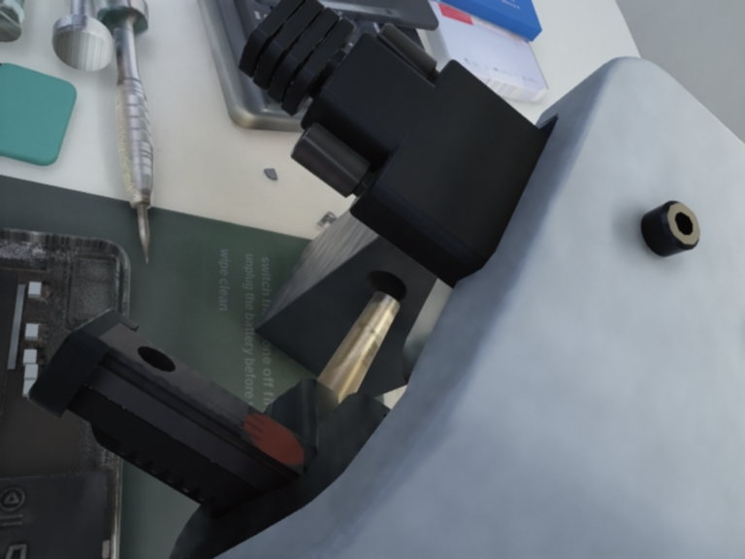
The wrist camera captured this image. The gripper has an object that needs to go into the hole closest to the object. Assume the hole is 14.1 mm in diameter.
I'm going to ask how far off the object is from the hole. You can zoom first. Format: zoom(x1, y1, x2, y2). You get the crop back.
zoom(280, 200, 490, 410)
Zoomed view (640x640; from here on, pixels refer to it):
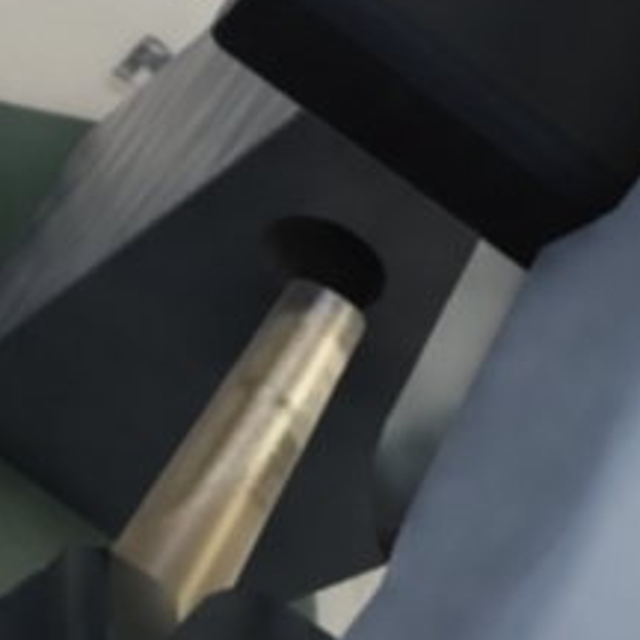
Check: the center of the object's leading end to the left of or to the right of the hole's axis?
right
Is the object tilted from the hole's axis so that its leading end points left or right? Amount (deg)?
5° right
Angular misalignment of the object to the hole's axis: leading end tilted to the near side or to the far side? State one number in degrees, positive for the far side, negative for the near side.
-20
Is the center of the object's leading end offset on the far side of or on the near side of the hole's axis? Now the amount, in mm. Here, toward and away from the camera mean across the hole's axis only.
2.1 mm to the far side
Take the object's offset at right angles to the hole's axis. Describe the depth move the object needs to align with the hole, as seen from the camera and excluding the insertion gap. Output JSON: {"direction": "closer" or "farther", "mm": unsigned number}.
{"direction": "closer", "mm": 2.1}
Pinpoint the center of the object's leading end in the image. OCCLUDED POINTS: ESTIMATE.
(328, 302)
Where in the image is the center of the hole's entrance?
(322, 264)
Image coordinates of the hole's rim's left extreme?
(260, 235)
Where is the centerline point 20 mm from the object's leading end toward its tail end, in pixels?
(232, 466)
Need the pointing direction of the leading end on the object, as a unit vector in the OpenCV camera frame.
[0.49, -0.81, 0.31]
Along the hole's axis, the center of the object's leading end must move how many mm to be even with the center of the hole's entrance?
2.6 mm
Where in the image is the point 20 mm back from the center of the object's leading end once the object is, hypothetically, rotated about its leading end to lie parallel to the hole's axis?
(259, 452)
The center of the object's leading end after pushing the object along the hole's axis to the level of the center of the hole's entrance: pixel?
(337, 284)
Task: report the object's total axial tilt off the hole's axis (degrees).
20
